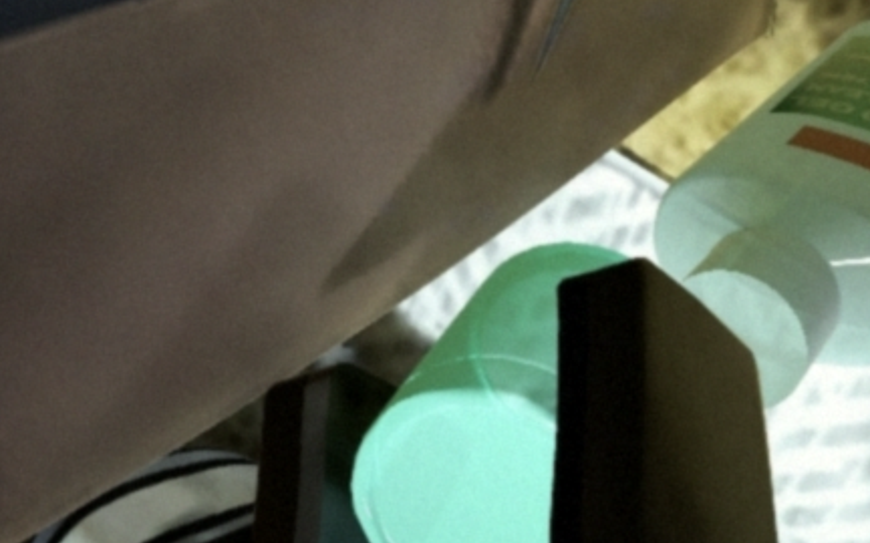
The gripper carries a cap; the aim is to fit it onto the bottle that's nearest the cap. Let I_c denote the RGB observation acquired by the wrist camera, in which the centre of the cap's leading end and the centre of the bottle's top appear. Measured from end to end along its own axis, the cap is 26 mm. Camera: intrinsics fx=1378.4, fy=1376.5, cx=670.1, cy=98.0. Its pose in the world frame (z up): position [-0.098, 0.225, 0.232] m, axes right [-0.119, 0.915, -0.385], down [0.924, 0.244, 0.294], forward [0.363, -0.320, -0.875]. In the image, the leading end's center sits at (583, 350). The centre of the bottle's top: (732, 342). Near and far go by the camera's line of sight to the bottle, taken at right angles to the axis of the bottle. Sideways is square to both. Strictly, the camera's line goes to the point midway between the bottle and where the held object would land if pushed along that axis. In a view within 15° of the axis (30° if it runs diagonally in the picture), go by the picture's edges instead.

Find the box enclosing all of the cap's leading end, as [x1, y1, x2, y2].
[468, 240, 702, 456]
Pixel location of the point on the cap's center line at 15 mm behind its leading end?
(532, 441)
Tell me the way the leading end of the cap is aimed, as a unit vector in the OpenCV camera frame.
[0.22, -0.33, 0.92]
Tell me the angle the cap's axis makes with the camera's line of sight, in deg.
33.9
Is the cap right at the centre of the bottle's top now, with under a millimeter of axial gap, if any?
No
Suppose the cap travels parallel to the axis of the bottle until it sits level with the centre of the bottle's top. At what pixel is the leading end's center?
(699, 231)
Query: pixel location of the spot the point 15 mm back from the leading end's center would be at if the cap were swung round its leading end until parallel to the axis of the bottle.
(503, 433)
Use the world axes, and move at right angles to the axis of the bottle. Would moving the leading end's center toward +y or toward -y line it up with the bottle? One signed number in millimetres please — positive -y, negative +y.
-5.7
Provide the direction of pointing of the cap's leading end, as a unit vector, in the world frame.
[0.01, -0.17, -0.99]
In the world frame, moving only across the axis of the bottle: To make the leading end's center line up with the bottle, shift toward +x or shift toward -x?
+x
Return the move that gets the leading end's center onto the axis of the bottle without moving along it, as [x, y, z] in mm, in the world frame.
[12.2, 5.7, 0.0]
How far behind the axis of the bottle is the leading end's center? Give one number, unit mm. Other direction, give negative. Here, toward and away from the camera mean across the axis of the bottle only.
-8.1
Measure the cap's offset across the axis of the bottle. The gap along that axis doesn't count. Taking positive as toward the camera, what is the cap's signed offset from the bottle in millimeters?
+8.1 mm
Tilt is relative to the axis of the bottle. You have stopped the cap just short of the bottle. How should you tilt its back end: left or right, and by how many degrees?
Left, 8.6°
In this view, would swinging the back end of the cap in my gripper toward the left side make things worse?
No
